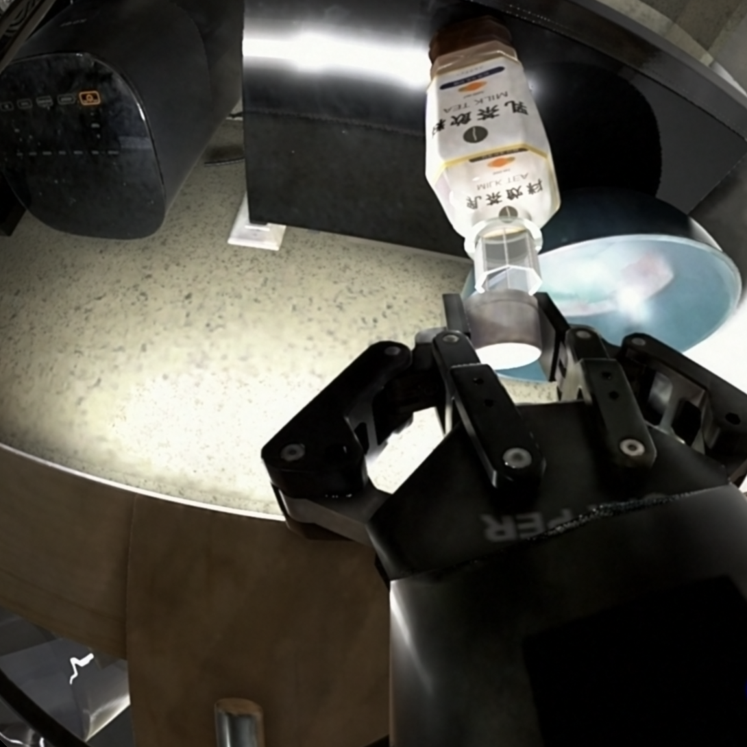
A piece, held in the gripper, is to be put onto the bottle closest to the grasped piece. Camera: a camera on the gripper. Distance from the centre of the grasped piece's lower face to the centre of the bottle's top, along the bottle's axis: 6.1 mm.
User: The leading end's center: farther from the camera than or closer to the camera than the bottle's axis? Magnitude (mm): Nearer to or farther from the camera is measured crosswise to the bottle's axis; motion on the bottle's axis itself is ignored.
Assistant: farther, 5.4 mm
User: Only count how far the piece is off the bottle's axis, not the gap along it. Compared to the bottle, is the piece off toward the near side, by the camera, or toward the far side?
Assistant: Toward the far side, 5.4 mm.
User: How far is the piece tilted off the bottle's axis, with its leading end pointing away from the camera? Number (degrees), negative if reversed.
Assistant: -7
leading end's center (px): (498, 305)
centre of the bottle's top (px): (509, 284)
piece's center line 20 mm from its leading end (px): (502, 353)
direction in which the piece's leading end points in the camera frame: [-0.02, -0.92, 0.38]
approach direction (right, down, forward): [0.02, -0.87, 0.48]
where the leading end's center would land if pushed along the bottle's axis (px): (497, 293)
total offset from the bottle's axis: 7.4 mm
